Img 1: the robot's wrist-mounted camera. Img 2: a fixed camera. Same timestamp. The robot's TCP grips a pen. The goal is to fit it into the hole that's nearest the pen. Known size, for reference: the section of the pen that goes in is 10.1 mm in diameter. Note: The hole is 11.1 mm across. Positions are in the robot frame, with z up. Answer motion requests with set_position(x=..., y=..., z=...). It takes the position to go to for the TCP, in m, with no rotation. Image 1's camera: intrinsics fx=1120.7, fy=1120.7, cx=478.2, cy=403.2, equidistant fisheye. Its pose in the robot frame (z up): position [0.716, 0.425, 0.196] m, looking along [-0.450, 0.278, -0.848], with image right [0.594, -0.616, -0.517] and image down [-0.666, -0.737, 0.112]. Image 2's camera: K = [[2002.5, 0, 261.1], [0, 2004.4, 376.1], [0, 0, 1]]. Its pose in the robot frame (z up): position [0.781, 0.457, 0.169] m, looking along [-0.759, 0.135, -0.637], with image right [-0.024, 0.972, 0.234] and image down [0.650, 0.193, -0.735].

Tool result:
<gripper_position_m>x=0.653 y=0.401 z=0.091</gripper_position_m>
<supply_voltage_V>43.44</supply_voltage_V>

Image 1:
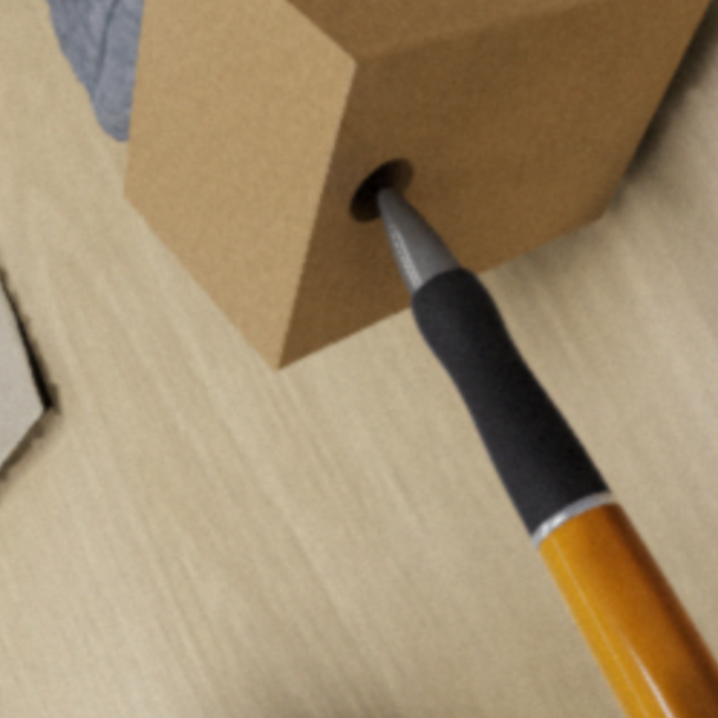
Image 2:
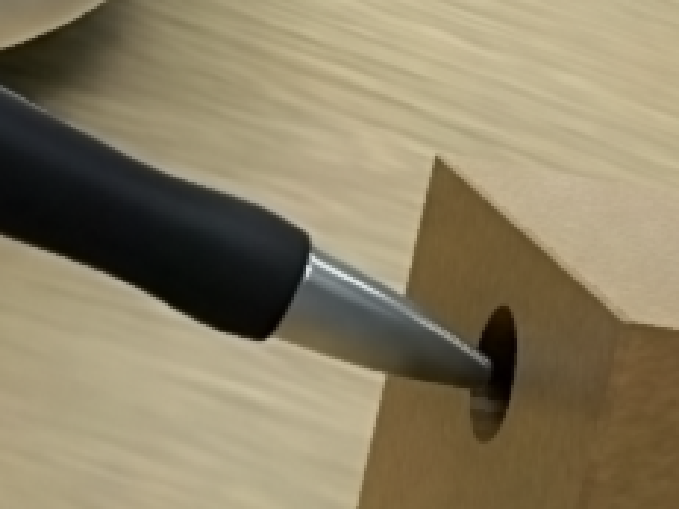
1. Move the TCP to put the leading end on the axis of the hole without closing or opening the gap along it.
set_position(x=0.653, y=0.401, z=0.091)
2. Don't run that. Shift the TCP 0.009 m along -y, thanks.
set_position(x=0.653, y=0.392, z=0.091)
